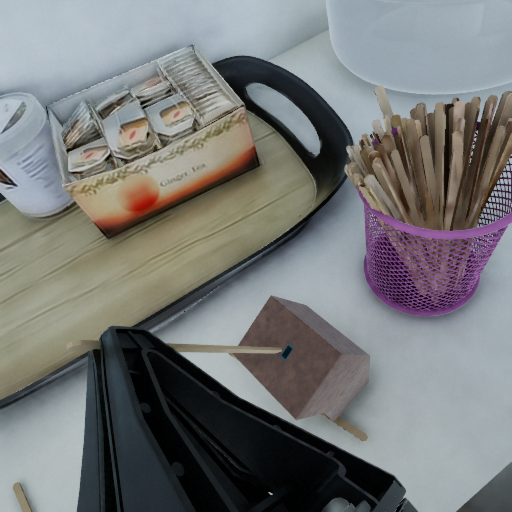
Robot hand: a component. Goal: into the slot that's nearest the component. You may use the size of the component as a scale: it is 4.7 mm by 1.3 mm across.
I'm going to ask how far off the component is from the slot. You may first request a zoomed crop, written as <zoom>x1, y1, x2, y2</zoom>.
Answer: <zoom>210, 300, 310, 400</zoom>
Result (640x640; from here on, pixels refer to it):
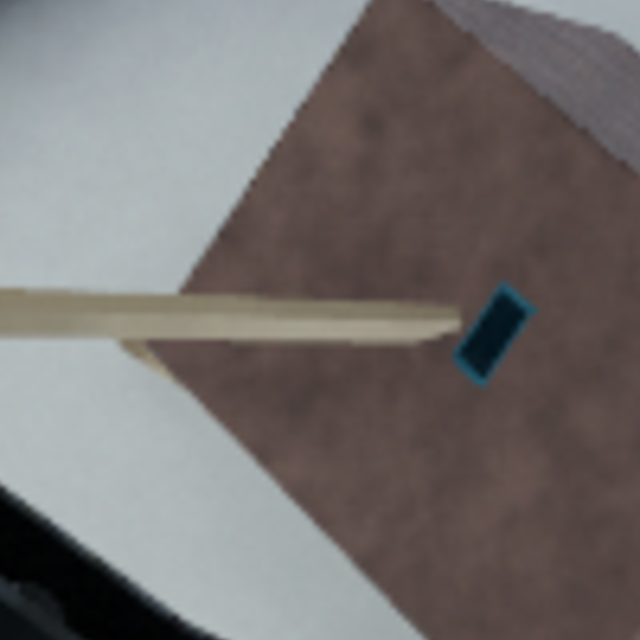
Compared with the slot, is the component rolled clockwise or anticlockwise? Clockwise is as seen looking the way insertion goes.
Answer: clockwise
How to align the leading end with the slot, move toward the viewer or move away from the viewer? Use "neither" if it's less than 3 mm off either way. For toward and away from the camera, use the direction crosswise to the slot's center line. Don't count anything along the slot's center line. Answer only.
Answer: neither
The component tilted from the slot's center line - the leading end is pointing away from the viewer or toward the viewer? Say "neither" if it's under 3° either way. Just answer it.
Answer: neither
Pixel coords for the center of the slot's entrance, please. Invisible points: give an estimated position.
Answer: (492, 334)
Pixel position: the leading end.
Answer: (442, 324)
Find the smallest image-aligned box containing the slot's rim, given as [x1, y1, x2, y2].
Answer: [456, 289, 528, 379]
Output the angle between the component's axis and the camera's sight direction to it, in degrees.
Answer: 29°
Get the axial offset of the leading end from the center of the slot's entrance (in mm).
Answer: 9 mm
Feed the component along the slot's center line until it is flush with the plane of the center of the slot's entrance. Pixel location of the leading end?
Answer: (496, 327)
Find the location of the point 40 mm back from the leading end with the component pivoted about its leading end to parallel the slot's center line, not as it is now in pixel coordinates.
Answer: (131, 307)
